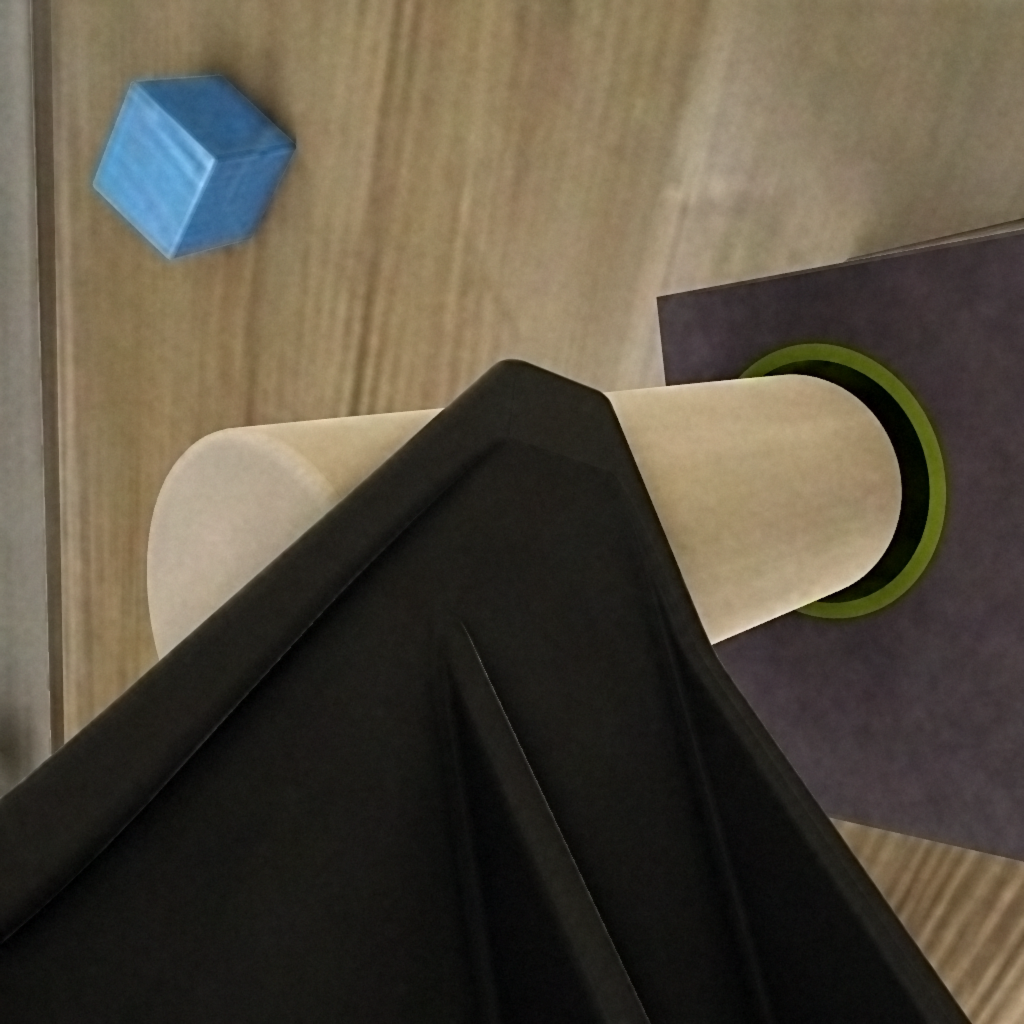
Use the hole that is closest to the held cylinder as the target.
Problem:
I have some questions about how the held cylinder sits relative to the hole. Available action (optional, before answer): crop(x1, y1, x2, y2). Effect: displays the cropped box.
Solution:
crop(514, 260, 1024, 770)
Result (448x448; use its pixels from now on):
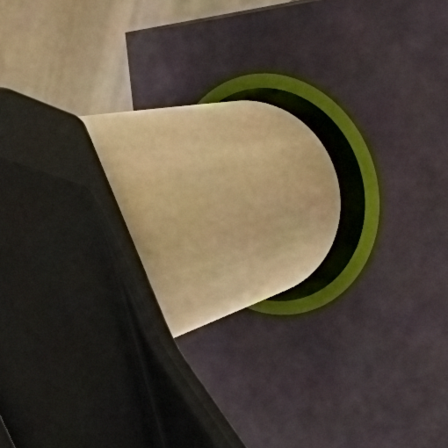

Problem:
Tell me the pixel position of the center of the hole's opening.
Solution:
[264, 195]

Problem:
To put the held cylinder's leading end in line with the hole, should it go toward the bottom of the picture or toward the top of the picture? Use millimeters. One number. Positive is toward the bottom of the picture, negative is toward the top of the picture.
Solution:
0

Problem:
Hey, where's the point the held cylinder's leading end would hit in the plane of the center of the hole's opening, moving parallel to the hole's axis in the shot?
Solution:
[263, 194]

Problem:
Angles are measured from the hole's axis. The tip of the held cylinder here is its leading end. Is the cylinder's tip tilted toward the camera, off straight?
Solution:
No.

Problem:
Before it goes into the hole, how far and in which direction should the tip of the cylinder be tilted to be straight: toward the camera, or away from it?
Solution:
6° toward the camera

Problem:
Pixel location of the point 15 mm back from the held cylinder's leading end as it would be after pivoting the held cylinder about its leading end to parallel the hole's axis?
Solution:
[189, 213]

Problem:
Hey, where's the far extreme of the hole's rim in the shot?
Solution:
[181, 217]

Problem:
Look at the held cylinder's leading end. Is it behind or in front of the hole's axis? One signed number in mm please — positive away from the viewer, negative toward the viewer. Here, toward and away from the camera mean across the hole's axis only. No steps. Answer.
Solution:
0

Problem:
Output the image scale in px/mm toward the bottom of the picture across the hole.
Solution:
6.4

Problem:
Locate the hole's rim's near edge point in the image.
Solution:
[362, 170]

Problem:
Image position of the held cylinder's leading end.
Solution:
[248, 198]

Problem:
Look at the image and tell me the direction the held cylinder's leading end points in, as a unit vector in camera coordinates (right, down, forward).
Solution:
[0.66, -0.14, 0.74]
